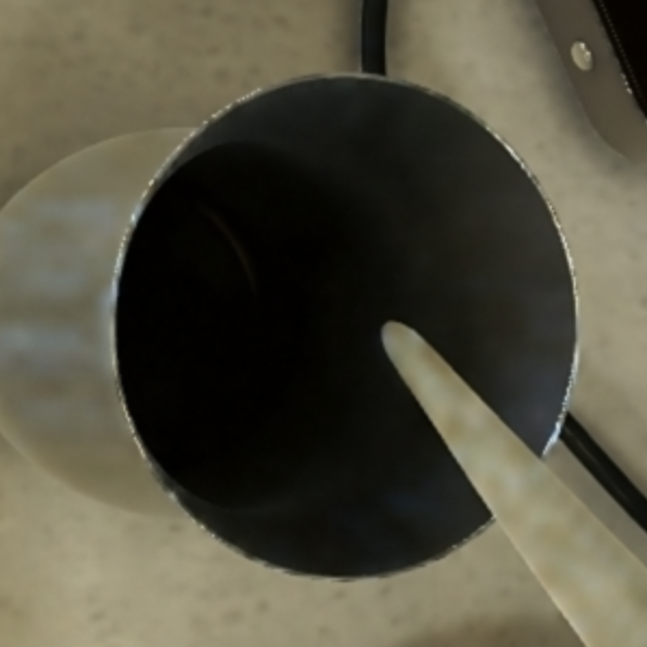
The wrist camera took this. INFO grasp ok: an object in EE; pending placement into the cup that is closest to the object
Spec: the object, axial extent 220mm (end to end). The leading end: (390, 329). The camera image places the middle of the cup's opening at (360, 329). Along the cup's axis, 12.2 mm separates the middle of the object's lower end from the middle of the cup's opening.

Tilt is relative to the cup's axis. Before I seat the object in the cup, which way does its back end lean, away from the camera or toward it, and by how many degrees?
Toward the camera, by 17 degrees.
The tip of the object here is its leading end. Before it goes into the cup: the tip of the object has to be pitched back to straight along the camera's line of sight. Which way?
Toward the lens
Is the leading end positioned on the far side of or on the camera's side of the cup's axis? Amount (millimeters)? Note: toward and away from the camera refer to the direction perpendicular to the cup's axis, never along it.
Camera's side, 0.2 mm
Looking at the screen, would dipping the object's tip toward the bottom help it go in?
Yes
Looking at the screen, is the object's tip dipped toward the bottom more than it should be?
No
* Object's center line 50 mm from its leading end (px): (437, 384)
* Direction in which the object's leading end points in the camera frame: [-0.13, -0.19, 0.97]
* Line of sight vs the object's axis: 10 deg
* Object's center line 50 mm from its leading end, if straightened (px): (550, 333)
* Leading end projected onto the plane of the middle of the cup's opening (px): (359, 328)
